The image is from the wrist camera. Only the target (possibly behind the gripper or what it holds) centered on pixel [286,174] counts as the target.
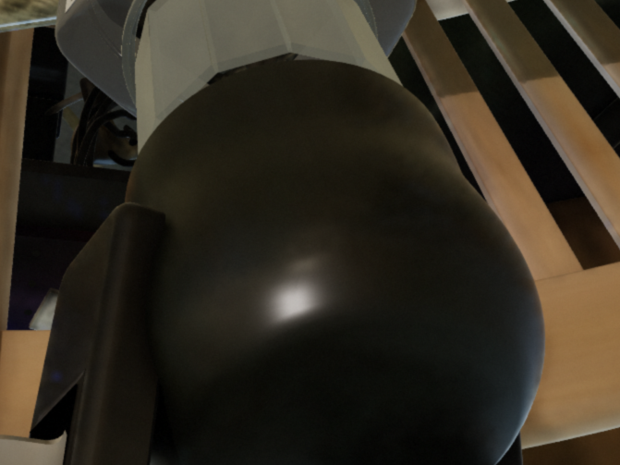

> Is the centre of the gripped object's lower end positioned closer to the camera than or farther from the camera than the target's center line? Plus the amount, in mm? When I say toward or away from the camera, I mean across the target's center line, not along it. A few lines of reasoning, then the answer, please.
Leading end at (293, 204), target at (286, 174)
Gap along the axis ≈ 3.5 mm
Pushed straight on, it lands at (289, 190)
Its miss has a component of 17.0 px farther from the camera
Scale that way ≈ 5.73 px/mm
Offset = 17.0 / 5.73 = 3.0 mm
So: Farther, 3.0 mm
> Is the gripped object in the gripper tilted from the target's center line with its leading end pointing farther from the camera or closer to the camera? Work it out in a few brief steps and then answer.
If it were straight, the gripped object would be seen about 36° from end-on
It's seen about 39° from end-on
Its back end leans 39 - 36 = 3° farther from the camera, so its leading end points closer to the camera
So: Closer
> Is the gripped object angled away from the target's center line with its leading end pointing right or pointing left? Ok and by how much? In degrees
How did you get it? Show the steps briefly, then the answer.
Leading end at (293, 204)
30 mm back along its center line: (338, 364)
If it were straight, that would be at (336, 355)
The difference has a component of 0.0 px left
At about 8.77 px/mm, that's 0.0 / 8.77 = 0.0 mm
Its back end leans asin(0.0 / 30) = 0° that way
So: 0°
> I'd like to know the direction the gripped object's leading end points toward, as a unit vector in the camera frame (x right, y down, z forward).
[-0.22, -0.59, 0.78]
